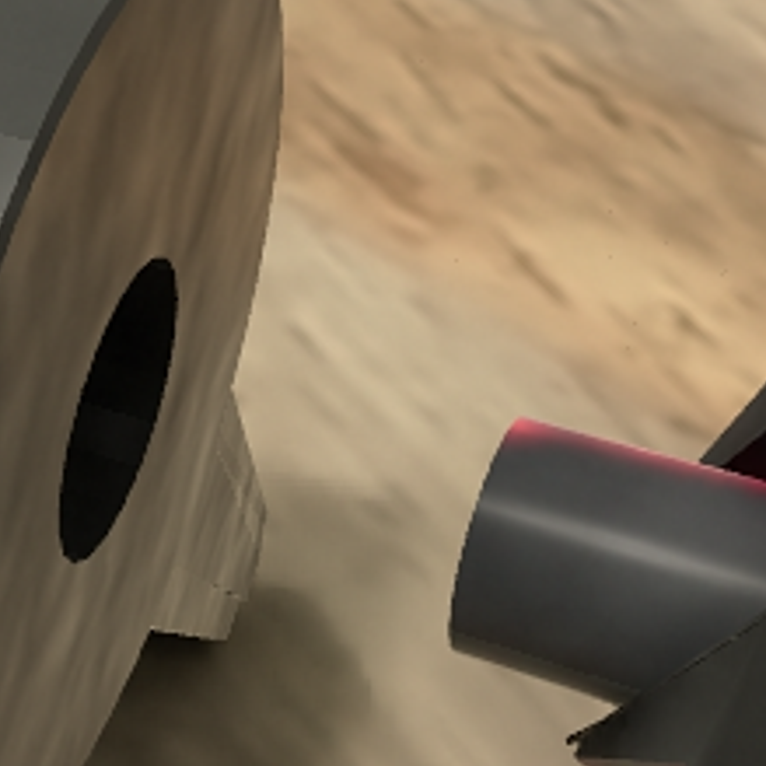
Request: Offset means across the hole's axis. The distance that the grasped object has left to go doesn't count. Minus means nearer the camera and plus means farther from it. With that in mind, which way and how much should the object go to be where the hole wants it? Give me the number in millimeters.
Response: -3.6 mm
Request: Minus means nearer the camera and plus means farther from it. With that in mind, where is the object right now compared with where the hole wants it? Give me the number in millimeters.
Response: +3.6 mm
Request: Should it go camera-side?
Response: Yes.
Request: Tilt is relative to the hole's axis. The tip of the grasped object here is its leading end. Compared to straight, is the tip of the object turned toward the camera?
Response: No
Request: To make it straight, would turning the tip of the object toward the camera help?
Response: Yes
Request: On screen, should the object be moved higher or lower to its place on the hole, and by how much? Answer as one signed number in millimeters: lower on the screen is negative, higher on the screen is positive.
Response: +0.8 mm
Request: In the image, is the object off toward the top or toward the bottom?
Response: Bottom
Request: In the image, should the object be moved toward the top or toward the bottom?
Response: Top
